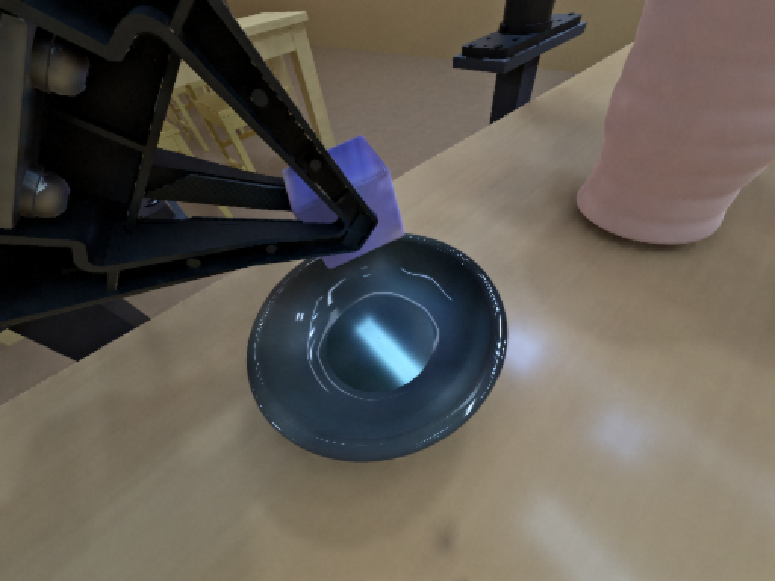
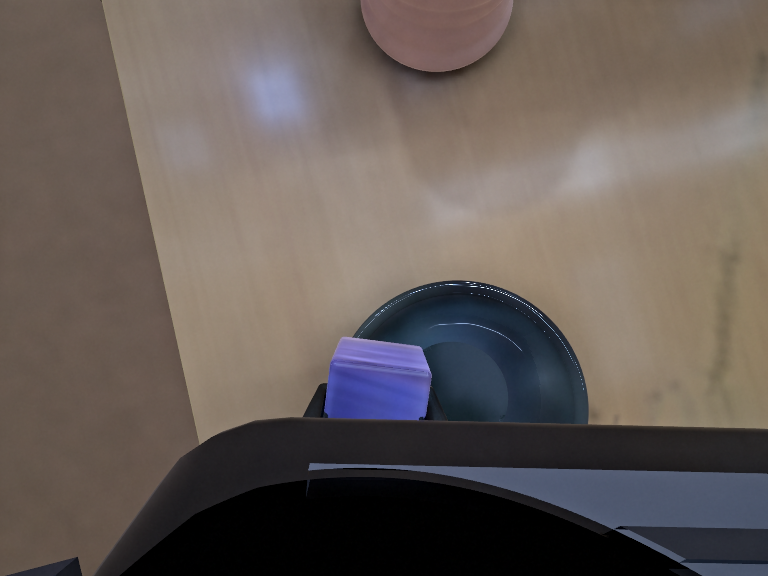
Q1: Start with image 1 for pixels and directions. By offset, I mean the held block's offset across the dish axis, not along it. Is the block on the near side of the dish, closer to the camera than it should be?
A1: No

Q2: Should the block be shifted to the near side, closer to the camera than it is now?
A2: Yes

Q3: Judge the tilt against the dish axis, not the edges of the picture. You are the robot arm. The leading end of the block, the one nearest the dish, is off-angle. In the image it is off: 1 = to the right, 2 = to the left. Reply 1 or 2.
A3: 1

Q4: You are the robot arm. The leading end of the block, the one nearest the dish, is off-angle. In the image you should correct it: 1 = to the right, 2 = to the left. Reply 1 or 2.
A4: 2

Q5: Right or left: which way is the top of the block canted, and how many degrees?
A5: Left, 7 degrees

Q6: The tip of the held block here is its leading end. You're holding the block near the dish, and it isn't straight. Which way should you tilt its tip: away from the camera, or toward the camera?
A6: toward
